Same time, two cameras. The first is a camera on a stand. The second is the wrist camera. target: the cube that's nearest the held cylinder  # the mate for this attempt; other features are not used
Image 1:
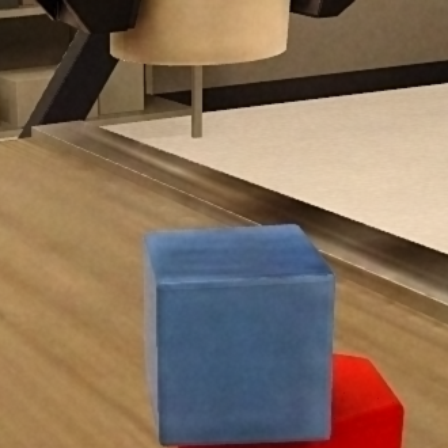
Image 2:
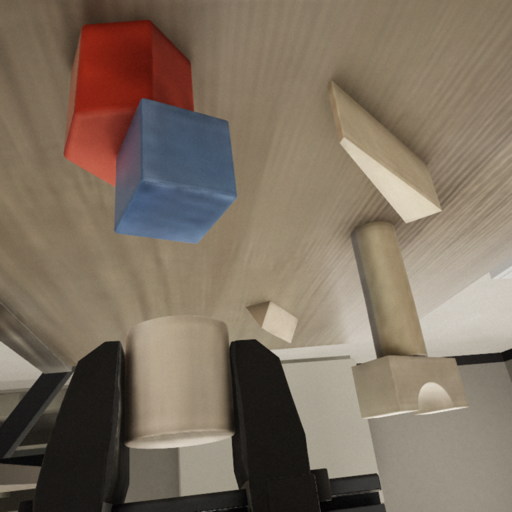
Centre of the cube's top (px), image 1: (232, 249)
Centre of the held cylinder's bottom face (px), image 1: (196, 50)
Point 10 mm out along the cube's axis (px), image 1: (233, 191)
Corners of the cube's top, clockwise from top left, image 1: (140, 229), (299, 222), (342, 273), (156, 282)
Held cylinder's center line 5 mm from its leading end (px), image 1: (197, 20)
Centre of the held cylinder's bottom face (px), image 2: (178, 333)
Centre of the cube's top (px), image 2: (173, 217)
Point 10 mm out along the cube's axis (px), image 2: (174, 247)
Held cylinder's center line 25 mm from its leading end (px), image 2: (181, 423)
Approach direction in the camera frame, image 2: [-0.11, -0.90, 0.43]
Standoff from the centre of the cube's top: 32 mm
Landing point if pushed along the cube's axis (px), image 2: (174, 237)
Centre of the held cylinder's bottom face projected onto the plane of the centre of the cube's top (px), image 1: (195, 232)
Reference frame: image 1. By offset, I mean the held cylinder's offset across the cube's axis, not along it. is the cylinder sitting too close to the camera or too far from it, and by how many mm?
too far from the camera, 11 mm
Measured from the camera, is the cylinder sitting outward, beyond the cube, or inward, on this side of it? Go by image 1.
Outward
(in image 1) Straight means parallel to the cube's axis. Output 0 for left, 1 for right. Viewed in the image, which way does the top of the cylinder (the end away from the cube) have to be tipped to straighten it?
0
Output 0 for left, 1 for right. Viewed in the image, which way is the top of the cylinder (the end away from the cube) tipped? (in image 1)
1
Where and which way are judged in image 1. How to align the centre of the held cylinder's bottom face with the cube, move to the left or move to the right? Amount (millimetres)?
Right, 6 mm
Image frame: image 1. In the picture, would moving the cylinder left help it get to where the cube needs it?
No
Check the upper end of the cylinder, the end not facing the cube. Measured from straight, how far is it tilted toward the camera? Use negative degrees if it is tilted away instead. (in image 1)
2°
